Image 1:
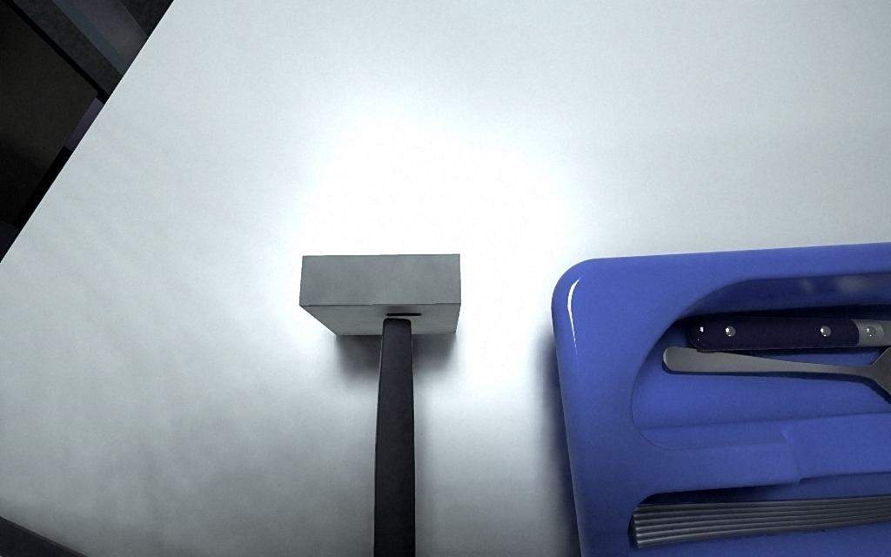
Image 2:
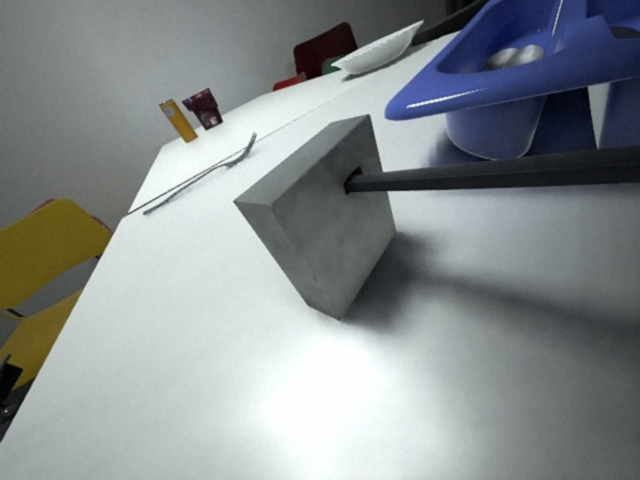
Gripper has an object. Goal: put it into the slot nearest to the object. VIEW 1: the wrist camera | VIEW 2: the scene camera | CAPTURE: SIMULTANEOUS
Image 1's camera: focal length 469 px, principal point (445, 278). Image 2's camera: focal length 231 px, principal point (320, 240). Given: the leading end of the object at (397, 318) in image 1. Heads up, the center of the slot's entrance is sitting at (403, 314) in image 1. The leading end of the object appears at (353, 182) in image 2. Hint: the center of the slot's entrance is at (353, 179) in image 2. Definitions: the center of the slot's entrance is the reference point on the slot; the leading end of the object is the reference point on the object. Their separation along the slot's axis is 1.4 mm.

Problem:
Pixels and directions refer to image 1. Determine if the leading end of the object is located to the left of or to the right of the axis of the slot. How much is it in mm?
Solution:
Left, 2 mm
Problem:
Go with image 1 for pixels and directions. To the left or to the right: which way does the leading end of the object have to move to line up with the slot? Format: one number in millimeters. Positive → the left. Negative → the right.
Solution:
-2
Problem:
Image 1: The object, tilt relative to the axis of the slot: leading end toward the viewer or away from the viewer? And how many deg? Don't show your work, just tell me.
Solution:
Away, 4°
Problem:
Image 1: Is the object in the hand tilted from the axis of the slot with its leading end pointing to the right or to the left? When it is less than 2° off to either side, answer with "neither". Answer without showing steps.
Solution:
neither
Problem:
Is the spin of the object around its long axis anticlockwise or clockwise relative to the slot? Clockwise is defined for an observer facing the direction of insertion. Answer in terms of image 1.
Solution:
Clockwise
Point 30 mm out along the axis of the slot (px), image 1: (402, 402)
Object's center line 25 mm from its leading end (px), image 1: (395, 390)
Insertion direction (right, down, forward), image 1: [-0.02, -0.96, 0.28]
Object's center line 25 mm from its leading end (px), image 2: (431, 176)
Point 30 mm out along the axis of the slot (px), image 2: (450, 178)
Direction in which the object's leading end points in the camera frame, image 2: [-0.71, -0.11, 0.69]
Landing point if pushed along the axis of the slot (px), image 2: (349, 182)
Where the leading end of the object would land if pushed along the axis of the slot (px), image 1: (397, 314)
